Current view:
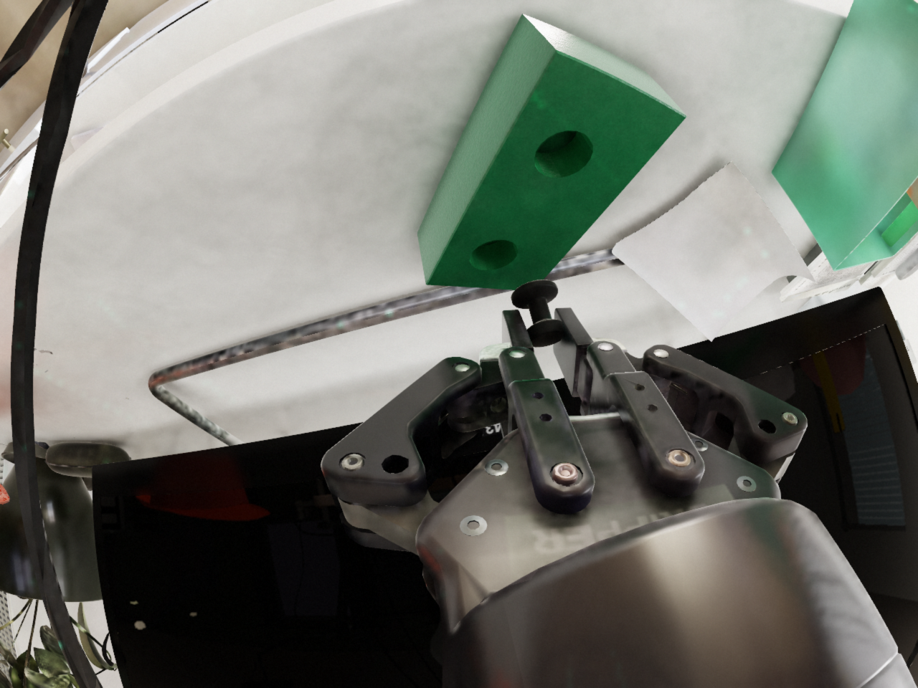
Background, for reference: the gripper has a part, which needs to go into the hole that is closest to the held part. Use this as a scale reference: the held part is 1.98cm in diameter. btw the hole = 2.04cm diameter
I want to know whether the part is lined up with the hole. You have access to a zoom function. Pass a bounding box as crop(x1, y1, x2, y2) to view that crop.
crop(440, 210, 610, 380)
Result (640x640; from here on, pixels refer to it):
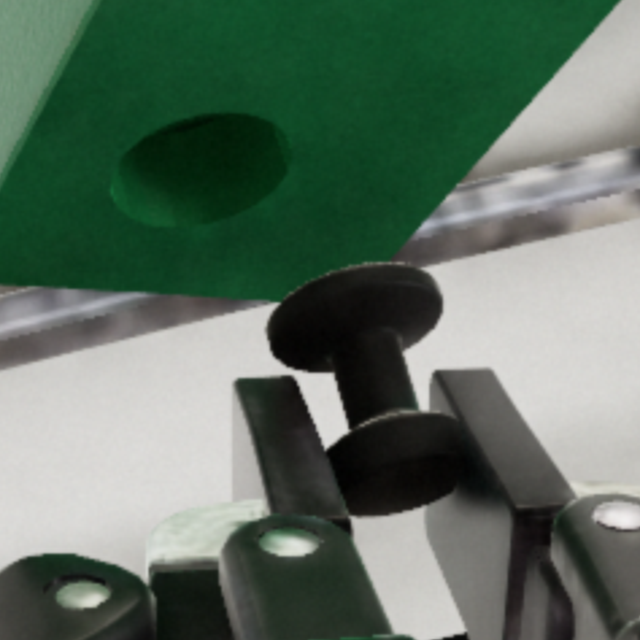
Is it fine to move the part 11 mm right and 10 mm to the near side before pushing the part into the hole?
Not yet. That move goes the wrong way. Swing the part's tail end 2° to the near side, pivoting on its leading end. Move the part 11 mm left and 10 mm to the near side. Then slide it straight in.
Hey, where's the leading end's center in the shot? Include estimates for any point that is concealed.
[351, 306]
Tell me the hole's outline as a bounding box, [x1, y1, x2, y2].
[110, 112, 291, 227]
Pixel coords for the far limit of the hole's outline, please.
[220, 220]
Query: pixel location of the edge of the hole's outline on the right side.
[292, 145]
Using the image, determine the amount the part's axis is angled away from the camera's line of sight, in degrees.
63°
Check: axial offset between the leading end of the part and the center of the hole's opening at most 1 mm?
No
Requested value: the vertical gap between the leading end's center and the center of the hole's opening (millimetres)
16 mm
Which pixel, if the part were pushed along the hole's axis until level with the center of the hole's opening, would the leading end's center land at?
[313, 190]
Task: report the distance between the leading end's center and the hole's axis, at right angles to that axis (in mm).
15 mm
